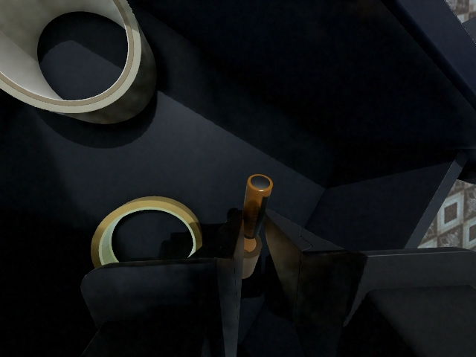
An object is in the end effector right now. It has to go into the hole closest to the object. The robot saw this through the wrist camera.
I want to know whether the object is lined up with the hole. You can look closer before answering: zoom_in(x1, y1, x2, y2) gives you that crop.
zoom_in(200, 180, 300, 280)
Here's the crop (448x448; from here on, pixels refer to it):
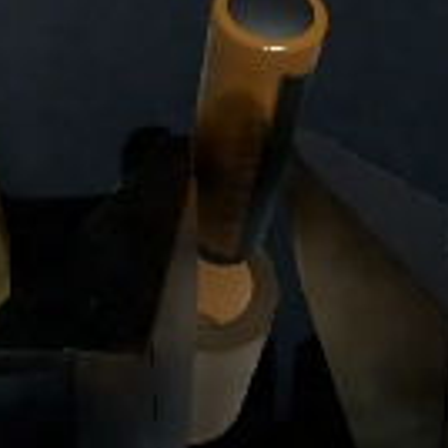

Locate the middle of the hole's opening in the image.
(210, 281)

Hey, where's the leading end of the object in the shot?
(220, 232)

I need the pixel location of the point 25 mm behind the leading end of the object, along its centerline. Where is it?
(241, 138)

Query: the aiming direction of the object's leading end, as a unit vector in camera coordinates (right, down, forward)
[-0.07, 0.76, 0.65]

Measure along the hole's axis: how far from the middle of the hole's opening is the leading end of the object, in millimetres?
14.4 mm

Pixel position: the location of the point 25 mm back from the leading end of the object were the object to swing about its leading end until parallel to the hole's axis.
(239, 144)

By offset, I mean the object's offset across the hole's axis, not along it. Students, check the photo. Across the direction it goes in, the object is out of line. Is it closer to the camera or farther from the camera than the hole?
Farther

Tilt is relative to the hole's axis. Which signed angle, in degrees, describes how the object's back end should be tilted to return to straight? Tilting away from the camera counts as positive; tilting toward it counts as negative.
-2°

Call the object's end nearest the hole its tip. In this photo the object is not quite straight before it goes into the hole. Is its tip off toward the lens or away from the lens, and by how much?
Toward the lens, 2°
